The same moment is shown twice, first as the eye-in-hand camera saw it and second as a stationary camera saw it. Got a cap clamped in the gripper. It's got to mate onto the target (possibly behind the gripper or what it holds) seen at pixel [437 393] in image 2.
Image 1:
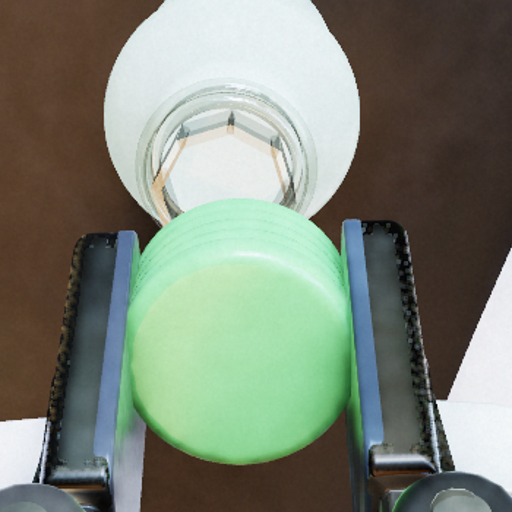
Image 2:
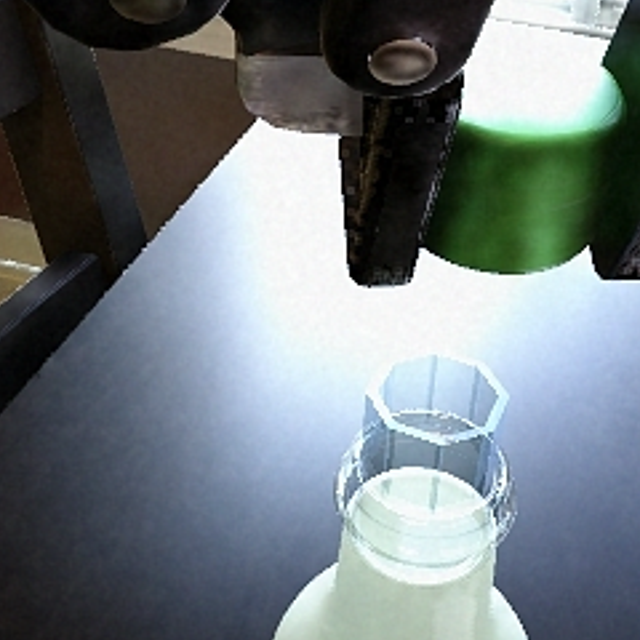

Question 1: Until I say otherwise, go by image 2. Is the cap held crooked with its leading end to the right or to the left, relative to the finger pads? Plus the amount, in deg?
0.2° right
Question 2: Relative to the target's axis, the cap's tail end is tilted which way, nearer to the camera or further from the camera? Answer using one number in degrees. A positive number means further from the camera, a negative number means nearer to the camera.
-5.4
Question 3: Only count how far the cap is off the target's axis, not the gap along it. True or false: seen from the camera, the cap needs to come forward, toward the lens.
False
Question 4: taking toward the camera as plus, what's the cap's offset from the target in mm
+3.8 mm
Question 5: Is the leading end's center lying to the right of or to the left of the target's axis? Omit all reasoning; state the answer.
Right
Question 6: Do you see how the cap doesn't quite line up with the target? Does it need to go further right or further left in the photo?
It needs to go further left.
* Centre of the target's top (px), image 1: (223, 196)
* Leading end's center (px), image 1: (241, 298)
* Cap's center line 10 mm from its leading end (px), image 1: (240, 333)
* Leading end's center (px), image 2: (493, 209)
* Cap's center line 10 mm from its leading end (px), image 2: (506, 140)
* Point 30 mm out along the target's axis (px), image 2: (460, 215)
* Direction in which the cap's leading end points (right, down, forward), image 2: [-0.09, 0.77, 0.63]
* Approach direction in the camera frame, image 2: [-0.08, 0.83, 0.55]
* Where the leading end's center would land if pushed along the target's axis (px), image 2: (463, 416)
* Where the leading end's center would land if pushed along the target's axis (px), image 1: (243, 228)
